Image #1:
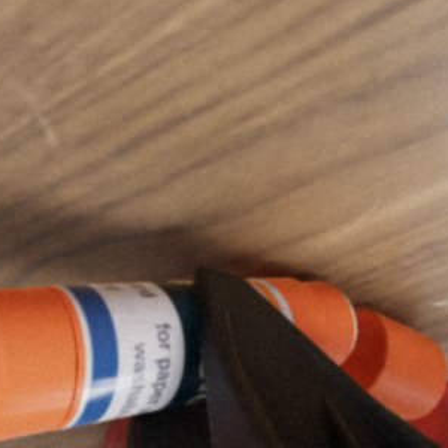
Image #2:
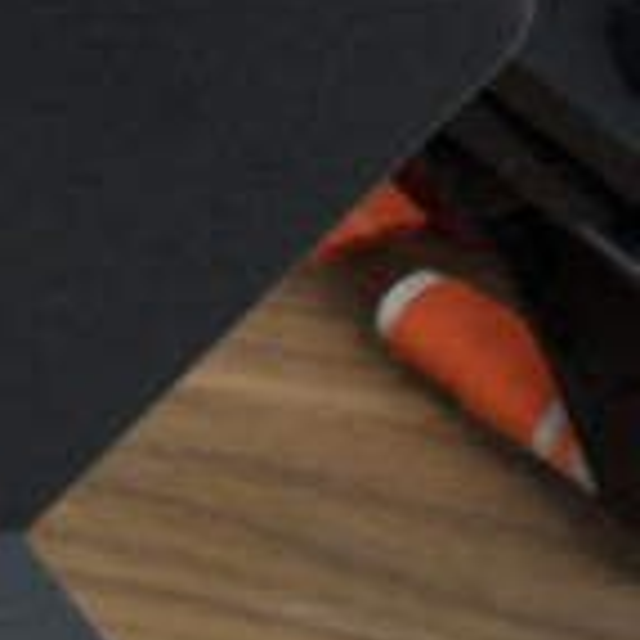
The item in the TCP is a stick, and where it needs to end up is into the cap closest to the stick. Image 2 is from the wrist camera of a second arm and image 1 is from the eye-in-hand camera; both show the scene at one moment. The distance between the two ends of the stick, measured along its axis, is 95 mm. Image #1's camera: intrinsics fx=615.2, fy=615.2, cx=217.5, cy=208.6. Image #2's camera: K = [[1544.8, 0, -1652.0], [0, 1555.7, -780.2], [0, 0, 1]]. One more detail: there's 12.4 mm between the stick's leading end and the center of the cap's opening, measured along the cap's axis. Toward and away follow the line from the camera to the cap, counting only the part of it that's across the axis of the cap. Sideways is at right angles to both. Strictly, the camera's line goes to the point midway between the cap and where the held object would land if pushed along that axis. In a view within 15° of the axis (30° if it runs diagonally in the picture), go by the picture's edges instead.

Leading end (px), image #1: [327, 324]
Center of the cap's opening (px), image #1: [352, 352]
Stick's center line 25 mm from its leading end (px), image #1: [262, 332]
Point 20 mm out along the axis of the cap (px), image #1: [299, 331]
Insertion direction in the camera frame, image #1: [0.79, 0.39, 0.47]
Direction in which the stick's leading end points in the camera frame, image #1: [0.75, 0.05, 0.66]
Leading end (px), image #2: [404, 303]
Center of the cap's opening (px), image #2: [368, 239]
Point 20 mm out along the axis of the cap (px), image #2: [463, 332]
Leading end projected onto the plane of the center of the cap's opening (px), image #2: [347, 246]
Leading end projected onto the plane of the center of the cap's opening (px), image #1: [358, 337]
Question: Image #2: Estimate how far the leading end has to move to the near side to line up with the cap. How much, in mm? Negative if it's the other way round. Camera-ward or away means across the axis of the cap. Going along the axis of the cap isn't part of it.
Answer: -0.7
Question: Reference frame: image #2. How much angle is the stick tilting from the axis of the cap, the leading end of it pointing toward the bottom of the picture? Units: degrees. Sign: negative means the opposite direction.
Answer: 19
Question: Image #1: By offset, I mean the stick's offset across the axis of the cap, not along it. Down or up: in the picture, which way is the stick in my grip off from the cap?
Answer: up
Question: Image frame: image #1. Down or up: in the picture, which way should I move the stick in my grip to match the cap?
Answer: down
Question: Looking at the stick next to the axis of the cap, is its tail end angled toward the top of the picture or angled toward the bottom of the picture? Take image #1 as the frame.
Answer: Down
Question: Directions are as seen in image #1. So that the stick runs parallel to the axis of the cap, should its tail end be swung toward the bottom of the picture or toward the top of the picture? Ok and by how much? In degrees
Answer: 19° up
